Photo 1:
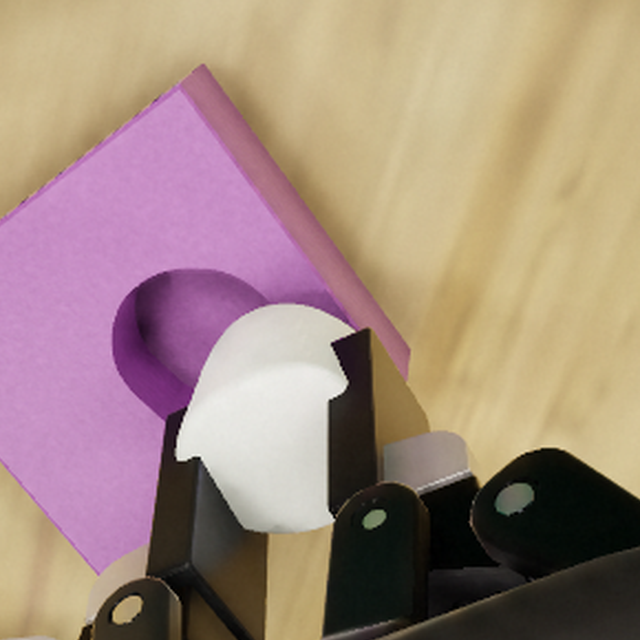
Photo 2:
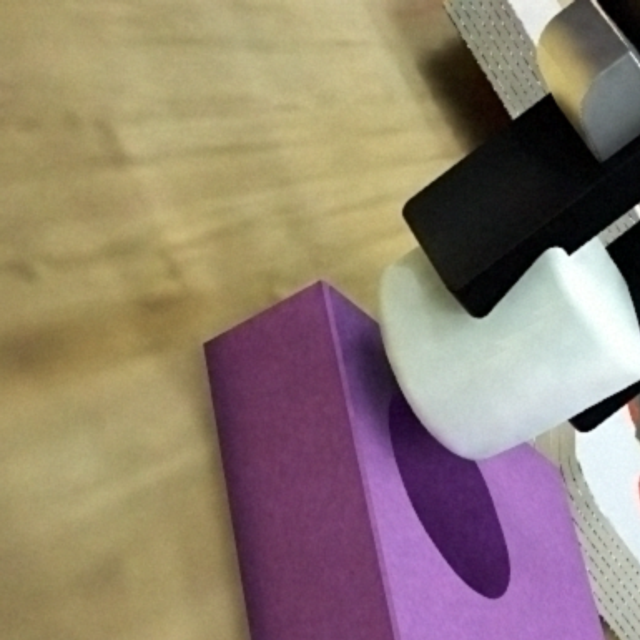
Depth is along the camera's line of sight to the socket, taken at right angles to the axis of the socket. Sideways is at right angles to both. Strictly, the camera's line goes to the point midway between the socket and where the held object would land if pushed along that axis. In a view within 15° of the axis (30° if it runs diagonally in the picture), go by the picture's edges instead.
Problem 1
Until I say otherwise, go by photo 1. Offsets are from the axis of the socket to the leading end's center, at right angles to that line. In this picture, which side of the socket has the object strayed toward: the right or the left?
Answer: It has strayed toward the right.
